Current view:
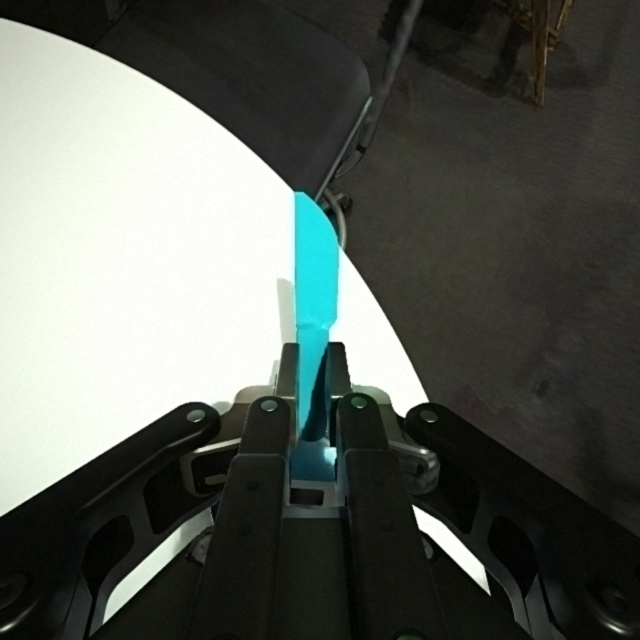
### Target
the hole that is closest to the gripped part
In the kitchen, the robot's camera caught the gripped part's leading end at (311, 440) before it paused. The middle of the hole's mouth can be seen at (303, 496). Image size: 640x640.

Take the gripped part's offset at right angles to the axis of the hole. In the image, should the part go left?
Yes

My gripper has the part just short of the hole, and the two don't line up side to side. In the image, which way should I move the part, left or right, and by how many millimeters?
Left, 4.0 mm

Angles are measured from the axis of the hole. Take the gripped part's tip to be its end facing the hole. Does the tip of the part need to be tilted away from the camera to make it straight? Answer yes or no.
no

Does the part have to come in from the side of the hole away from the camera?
Yes

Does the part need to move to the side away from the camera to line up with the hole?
No

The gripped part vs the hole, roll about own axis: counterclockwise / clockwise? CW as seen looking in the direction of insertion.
counterclockwise

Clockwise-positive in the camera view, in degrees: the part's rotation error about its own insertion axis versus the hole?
-11°

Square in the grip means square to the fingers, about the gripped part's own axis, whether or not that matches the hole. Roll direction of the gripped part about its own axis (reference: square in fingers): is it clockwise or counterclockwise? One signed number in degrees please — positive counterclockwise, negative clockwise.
6
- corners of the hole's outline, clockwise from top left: (284, 487), (324, 490), (323, 505), (281, 502)
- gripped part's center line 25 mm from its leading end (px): (312, 392)
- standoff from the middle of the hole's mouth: 27.1 mm
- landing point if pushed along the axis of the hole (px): (311, 488)
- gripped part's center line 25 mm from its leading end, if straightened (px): (312, 390)
